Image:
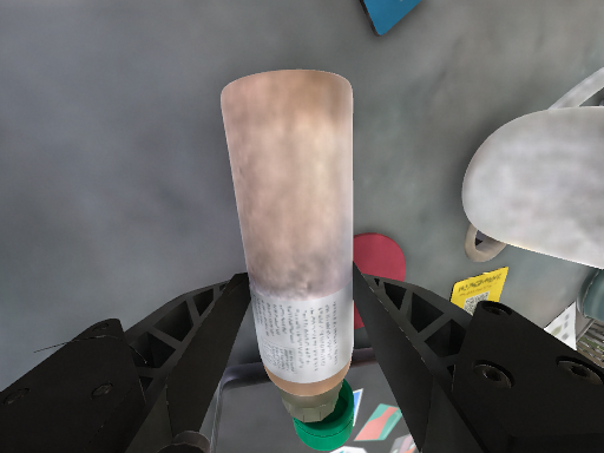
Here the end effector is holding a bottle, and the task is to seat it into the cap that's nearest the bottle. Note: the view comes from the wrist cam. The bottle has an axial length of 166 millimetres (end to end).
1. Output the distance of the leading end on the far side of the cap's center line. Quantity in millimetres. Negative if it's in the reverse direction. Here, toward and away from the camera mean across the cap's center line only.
-2.5
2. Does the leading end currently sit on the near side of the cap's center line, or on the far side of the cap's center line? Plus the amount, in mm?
near side, 2.5 mm
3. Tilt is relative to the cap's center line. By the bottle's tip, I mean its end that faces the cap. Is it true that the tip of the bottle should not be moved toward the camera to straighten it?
No
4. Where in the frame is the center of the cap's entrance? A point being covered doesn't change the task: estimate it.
(321, 395)
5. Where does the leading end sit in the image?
(310, 391)
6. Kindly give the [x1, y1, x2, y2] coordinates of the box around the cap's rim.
[295, 372, 348, 423]
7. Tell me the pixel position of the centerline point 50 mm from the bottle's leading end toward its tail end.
(304, 325)
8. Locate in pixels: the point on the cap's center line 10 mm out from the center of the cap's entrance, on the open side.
(320, 382)
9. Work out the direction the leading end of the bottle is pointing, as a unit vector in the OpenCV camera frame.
[0.07, 0.95, 0.29]
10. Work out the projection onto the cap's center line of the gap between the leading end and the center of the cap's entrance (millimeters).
6.6 mm
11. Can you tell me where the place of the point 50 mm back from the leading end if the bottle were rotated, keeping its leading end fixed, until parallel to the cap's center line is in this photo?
(304, 321)
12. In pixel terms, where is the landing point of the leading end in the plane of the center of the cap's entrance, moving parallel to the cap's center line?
(310, 400)
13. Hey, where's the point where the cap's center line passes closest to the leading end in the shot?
(321, 387)
